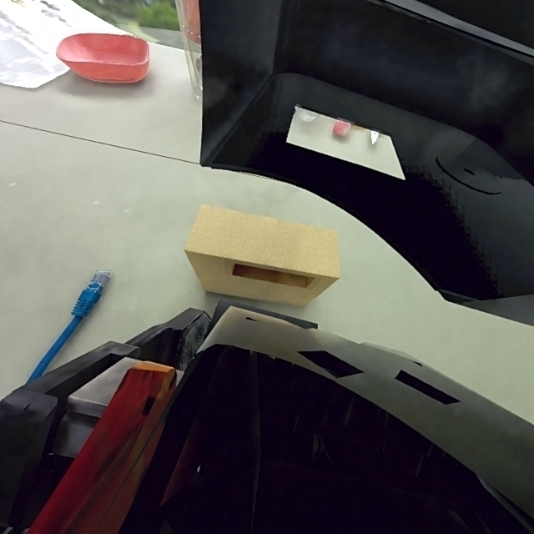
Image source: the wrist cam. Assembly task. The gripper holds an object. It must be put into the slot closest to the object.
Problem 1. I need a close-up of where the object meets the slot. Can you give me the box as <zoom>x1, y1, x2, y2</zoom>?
<zoom>170, 200, 380, 410</zoom>
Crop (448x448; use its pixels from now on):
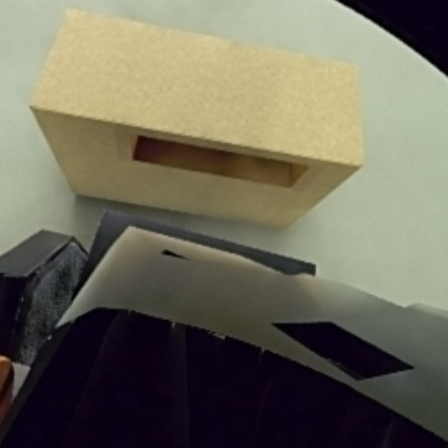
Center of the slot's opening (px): [216, 162]
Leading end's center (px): [205, 246]
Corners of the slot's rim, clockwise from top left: [130, 133], [310, 165], [290, 188], [132, 160]
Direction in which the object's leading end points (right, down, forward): [0.20, -0.82, 0.54]
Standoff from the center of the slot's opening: 29.9 mm
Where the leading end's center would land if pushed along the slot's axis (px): [218, 150]
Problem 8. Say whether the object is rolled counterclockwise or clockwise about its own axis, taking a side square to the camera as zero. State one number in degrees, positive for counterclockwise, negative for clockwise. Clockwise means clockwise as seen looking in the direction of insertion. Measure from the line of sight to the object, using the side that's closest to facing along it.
-7
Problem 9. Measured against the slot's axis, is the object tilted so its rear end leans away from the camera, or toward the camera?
Toward
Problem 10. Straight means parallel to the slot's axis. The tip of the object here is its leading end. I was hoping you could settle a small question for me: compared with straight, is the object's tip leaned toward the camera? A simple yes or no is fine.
No
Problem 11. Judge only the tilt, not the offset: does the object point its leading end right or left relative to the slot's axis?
Right
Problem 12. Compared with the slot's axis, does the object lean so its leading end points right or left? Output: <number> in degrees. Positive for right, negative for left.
4
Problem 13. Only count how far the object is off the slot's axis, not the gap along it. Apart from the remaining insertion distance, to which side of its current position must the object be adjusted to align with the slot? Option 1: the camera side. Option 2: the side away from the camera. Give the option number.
2
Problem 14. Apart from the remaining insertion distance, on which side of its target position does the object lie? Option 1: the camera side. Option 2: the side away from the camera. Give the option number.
1
